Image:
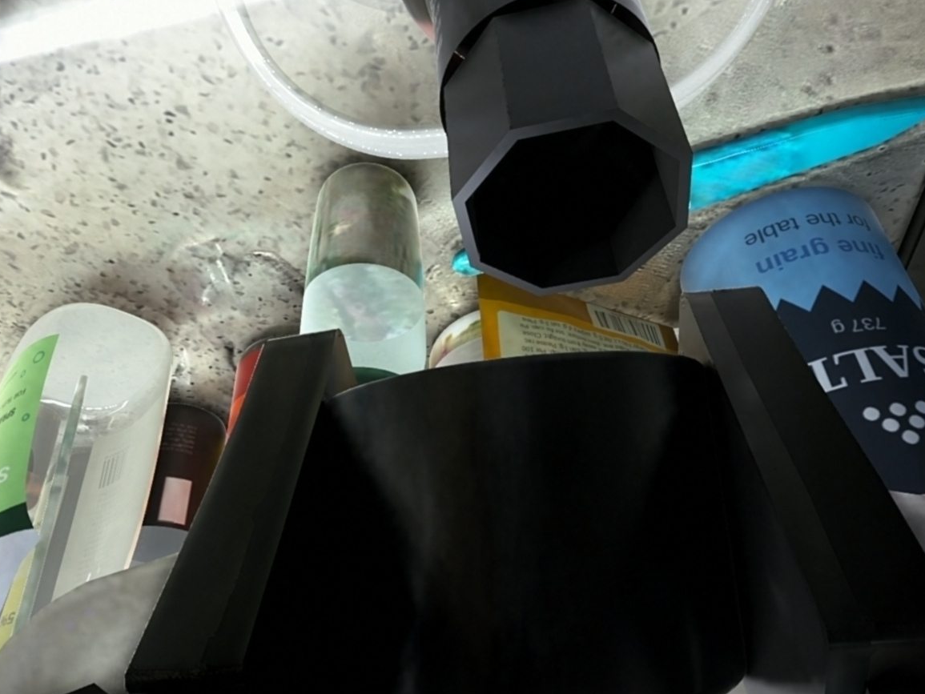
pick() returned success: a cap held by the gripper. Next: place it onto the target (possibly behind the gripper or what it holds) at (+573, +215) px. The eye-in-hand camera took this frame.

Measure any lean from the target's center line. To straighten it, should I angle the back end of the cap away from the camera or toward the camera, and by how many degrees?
Toward the camera, 24.0 degrees

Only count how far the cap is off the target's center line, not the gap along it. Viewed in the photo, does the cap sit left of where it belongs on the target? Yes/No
Yes

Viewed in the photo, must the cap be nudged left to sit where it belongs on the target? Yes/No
No

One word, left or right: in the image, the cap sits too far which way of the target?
left

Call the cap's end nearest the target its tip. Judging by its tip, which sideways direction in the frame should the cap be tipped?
Left

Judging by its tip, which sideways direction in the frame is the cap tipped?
Right

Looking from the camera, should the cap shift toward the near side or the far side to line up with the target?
Far side

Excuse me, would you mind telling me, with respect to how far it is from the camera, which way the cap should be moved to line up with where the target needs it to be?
Farther from the camera
